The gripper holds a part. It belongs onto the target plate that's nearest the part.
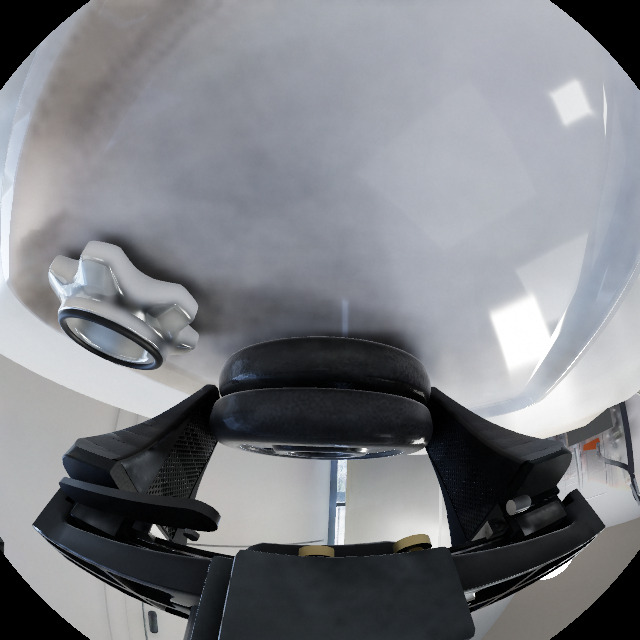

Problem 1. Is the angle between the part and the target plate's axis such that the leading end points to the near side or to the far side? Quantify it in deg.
Far side, 1°
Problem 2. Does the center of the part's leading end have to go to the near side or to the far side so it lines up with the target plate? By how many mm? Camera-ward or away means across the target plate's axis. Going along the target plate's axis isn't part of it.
Can't tell exactly from this view: somewhere between 4.0 mm to the near side and 6.0 mm to the far side. I'd look again from closer, or from another side.
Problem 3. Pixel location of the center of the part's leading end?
(321, 418)
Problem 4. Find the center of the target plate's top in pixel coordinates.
(322, 412)
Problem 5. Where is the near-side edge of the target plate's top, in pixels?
(324, 381)
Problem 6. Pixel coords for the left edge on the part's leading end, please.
(221, 411)
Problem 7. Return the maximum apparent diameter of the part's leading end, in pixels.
213 px
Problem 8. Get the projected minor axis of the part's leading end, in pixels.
49 px
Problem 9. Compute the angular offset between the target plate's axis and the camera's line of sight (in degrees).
78°
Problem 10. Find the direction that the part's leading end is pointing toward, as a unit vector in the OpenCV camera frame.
[0.04, -0.84, 0.54]
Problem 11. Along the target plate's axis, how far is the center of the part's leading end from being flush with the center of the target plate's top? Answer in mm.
2.9 mm
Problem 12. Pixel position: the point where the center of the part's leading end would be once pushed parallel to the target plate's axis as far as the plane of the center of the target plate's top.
(321, 412)
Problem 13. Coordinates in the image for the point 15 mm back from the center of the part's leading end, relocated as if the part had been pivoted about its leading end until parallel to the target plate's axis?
(319, 452)
